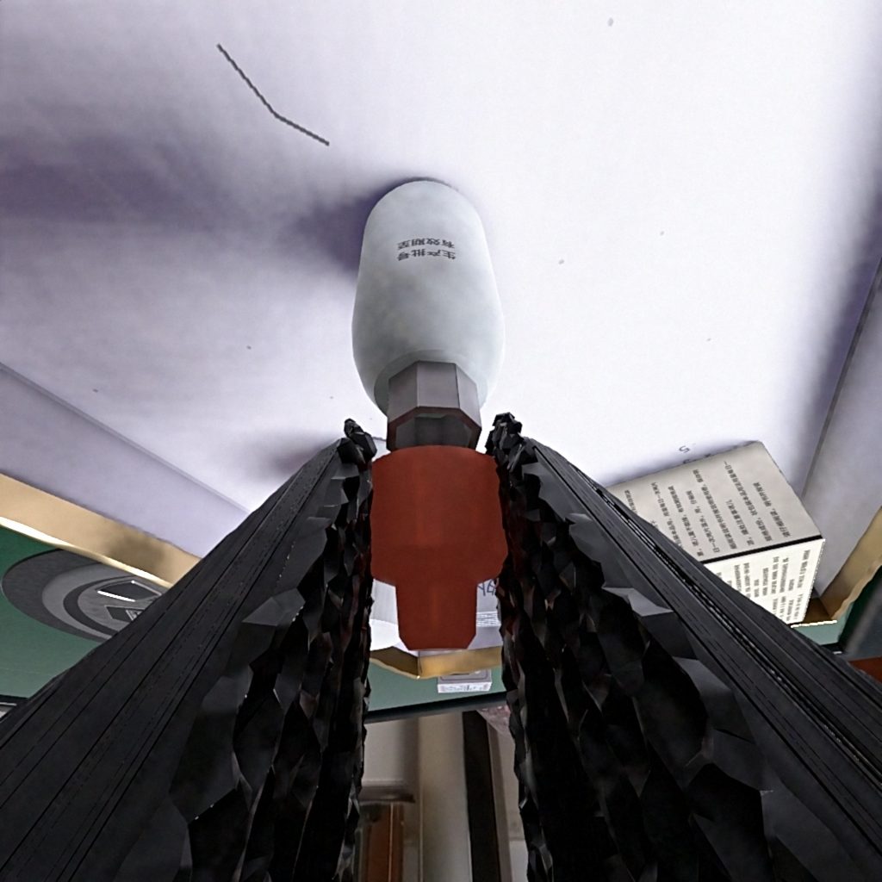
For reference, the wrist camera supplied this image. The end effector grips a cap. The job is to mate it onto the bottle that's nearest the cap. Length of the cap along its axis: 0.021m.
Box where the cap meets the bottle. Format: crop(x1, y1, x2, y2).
crop(250, 360, 630, 740)
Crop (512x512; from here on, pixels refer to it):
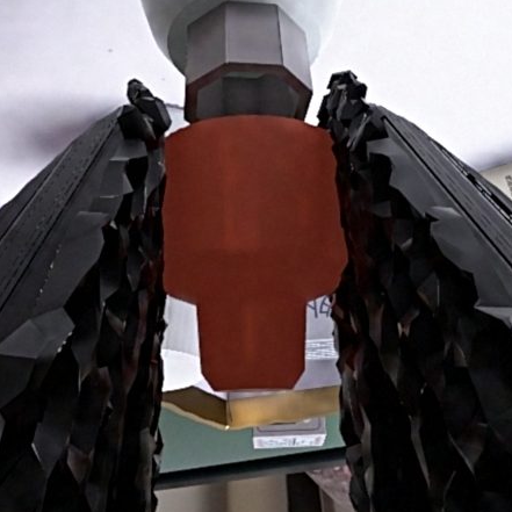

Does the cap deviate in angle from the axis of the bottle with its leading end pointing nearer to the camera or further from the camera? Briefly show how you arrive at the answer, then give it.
If it were straight, the cap would be seen about 55° from end-on
It's seen about 67° from end-on
Its tail end leans 67 - 55 = 12° further from the camera, so its leading end points nearer to the camera
Final answer: Nearer

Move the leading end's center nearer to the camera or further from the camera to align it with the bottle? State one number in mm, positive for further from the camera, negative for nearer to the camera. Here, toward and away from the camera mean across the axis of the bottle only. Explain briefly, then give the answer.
Leading end at (248, 157), bottle at (246, 106)
Gap along the axis ≈ 6.5 mm
Pushed straight on, it lands at (247, 108)
Its miss has a component of 1.4 px further from the camera
Scale that way ≈ 5.94 px/mm
Offset = 1.4 / 5.94 = 0.2 mm
Final answer: -0.2

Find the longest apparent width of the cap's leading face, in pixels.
191 px

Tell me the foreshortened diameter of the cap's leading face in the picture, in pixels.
76 px

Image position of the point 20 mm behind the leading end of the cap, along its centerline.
(252, 376)

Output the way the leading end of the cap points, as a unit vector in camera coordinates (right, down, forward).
[-0.03, -0.88, 0.47]

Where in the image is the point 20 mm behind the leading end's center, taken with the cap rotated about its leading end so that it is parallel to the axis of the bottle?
(254, 367)

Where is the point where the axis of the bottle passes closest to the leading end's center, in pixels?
(248, 156)
